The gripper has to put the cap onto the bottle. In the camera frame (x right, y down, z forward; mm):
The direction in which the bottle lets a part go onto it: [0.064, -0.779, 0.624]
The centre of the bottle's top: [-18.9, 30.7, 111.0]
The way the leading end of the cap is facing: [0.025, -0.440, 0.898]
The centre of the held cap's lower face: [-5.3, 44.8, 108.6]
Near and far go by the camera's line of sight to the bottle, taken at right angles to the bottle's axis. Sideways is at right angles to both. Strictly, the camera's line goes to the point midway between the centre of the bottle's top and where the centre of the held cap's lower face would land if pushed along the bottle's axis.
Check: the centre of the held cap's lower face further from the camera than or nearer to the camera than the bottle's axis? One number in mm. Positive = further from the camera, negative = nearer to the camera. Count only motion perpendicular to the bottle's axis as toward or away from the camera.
5.0
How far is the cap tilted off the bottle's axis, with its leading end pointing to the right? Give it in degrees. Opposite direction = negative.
1
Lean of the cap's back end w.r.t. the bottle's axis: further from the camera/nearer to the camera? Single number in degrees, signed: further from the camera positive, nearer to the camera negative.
-25
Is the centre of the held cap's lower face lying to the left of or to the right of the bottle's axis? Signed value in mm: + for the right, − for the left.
15.2
